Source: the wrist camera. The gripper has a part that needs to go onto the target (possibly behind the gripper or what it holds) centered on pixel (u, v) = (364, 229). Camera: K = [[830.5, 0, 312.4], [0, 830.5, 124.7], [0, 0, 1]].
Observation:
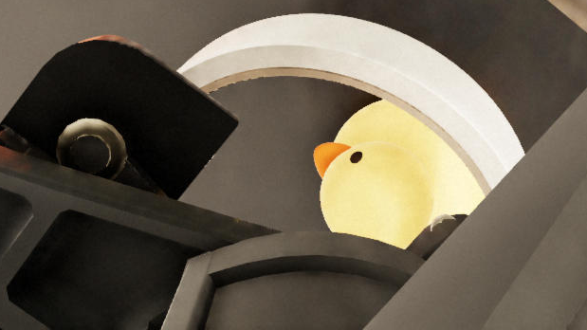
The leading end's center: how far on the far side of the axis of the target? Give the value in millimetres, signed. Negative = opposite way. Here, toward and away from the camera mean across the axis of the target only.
-7.9
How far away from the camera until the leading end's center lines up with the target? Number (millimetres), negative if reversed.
+7.9
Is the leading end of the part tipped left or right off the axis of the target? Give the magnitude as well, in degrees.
0 deg
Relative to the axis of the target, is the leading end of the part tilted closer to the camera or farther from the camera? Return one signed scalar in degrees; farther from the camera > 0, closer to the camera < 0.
+1
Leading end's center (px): [329, 203]
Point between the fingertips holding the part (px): [292, 237]
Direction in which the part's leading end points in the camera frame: [0.26, -0.43, 0.87]
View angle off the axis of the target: 35 deg
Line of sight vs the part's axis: 34 deg
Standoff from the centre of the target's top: 7.6 mm
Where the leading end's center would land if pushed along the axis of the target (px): [337, 187]
